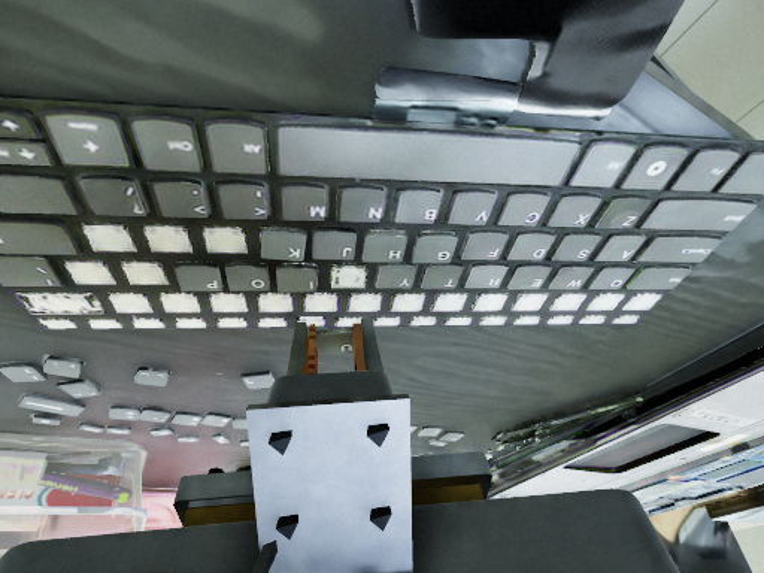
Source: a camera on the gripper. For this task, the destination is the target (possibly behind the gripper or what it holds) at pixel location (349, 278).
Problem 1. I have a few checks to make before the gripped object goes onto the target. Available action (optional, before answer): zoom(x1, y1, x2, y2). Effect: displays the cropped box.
zoom(260, 220, 410, 370)
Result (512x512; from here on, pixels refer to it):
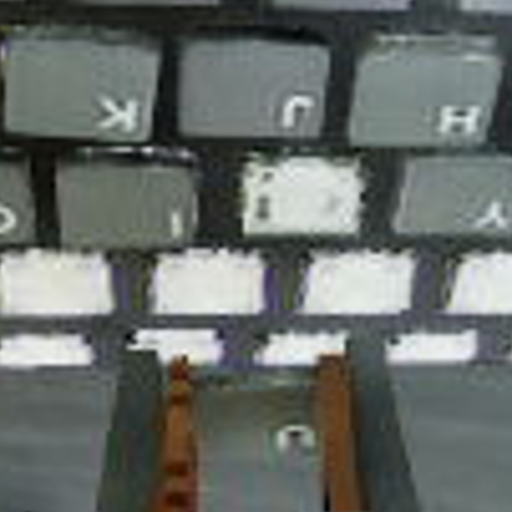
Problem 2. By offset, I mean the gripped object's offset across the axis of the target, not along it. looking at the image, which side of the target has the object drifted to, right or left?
left
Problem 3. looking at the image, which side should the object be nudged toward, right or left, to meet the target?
right
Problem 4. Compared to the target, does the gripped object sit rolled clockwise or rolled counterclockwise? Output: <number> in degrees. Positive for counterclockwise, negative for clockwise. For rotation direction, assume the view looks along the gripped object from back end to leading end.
3.7
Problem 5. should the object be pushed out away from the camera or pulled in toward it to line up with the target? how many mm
pulled in toward the camera, 4.7 mm
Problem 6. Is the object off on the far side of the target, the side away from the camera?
Yes
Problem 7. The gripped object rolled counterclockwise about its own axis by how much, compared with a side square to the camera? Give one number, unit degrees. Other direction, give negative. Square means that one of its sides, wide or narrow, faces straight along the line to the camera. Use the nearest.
0.2
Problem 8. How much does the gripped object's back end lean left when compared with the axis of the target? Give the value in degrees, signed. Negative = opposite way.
-0.2
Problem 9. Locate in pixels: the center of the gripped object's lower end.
[255, 408]
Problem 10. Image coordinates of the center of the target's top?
[304, 201]
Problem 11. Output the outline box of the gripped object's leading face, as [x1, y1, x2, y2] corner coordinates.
[180, 367, 326, 447]
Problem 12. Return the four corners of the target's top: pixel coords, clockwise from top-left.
[247, 164], [369, 165], [358, 236], [243, 236]
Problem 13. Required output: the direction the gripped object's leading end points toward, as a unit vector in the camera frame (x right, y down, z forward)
[-0.09, -0.80, 0.60]
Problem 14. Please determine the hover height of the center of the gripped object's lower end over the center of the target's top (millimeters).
24.8
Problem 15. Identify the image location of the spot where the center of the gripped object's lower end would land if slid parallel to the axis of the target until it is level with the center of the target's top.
[249, 228]
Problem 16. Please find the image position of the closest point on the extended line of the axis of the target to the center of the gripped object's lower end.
[316, 382]
